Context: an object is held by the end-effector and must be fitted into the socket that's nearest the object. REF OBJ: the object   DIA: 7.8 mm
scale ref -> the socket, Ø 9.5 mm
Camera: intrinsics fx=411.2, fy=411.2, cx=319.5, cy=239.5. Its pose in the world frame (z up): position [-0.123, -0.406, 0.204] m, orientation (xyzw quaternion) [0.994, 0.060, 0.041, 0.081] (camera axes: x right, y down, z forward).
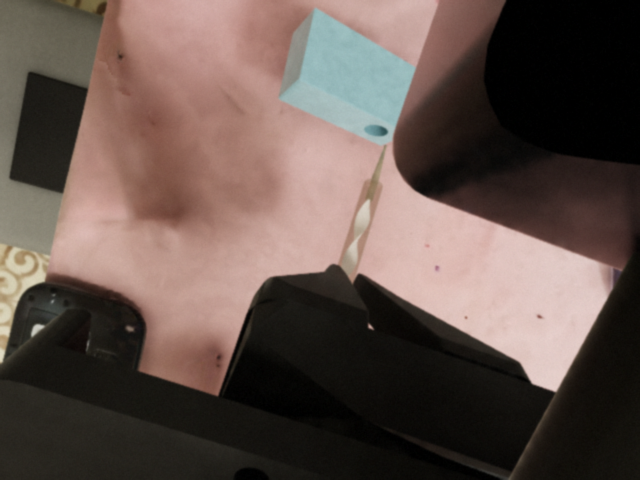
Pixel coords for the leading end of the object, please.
[385, 145]
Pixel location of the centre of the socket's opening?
[376, 130]
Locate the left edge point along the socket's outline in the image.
[364, 129]
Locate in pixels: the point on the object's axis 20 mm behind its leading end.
[371, 190]
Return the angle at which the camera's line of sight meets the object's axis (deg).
62
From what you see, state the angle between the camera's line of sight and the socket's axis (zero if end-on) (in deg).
64
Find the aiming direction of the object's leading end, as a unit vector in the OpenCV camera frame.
[0.31, -0.92, 0.23]
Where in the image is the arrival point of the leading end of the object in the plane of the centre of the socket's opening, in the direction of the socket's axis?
[387, 135]
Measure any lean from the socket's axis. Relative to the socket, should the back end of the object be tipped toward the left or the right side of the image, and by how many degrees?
Toward the right side, 7 degrees
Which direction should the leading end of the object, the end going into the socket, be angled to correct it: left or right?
left
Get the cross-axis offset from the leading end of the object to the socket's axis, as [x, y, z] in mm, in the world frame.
[-5.1, 1.0, 1.5]
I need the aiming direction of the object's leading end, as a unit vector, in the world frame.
[0.22, 0.91, -0.36]
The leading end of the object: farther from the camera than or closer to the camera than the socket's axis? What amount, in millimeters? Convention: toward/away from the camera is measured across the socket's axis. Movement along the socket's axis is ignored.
3 mm farther
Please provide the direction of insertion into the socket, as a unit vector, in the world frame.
[0.09, 0.94, -0.33]
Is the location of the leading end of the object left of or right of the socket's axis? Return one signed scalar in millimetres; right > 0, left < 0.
5
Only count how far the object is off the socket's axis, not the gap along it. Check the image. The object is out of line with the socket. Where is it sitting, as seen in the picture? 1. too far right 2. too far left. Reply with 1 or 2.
1
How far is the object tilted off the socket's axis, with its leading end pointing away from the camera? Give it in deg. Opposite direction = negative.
4
